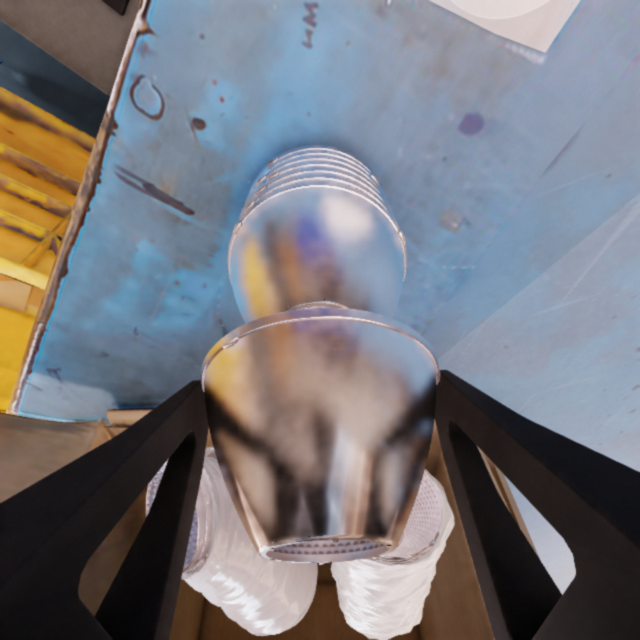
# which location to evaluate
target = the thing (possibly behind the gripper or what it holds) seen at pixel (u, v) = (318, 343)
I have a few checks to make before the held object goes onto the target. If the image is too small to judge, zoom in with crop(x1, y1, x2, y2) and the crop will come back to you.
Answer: crop(70, 210, 450, 590)
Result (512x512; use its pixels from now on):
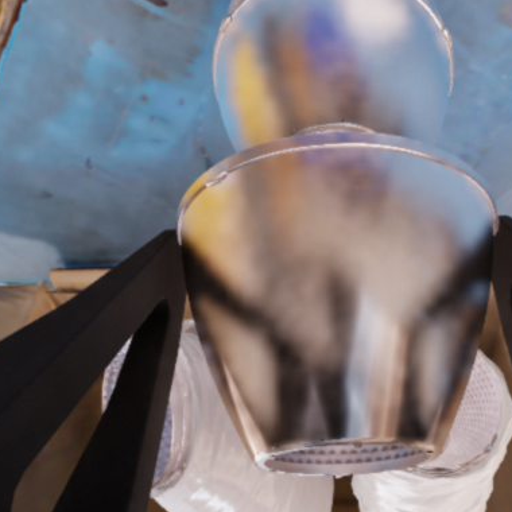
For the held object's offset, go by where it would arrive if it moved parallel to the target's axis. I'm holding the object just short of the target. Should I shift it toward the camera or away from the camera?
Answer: I should shift it toward the camera.
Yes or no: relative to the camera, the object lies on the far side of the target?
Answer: Yes
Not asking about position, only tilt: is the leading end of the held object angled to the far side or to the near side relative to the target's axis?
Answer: near side
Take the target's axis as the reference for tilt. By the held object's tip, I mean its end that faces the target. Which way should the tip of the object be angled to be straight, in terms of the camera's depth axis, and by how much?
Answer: Away from the camera, 12°
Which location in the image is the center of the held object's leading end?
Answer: (337, 234)
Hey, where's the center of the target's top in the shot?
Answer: (334, 180)
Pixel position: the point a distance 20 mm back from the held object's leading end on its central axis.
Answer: (341, 320)
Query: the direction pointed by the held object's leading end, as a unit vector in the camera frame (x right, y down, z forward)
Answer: [-0.04, -0.76, 0.64]
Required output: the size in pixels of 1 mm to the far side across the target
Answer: 3.3
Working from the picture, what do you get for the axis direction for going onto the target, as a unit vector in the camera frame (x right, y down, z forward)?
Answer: [-0.01, -0.61, 0.79]
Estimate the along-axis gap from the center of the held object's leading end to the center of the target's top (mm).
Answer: 7.8 mm
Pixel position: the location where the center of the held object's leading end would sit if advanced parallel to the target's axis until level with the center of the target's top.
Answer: (336, 210)
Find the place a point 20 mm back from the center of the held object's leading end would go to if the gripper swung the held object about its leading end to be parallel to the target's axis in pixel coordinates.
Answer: (338, 309)
